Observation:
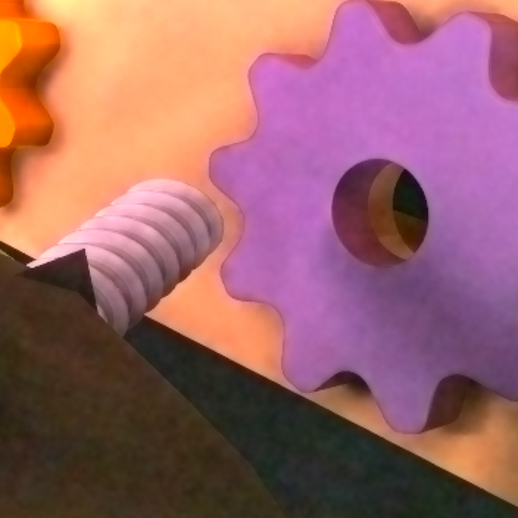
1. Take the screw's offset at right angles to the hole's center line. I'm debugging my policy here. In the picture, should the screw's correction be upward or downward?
Downward

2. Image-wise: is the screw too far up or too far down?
Too far up

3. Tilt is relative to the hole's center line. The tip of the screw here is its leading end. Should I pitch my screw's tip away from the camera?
No.

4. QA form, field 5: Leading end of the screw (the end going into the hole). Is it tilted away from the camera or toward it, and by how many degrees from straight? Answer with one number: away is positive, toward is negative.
11°

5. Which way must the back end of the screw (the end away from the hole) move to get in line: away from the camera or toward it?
Away from the camera

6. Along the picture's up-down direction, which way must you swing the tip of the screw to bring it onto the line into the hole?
Downward

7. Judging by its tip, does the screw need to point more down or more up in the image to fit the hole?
down

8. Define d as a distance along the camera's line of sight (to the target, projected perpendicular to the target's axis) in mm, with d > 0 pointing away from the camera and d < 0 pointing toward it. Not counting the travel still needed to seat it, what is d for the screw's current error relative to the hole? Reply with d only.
11
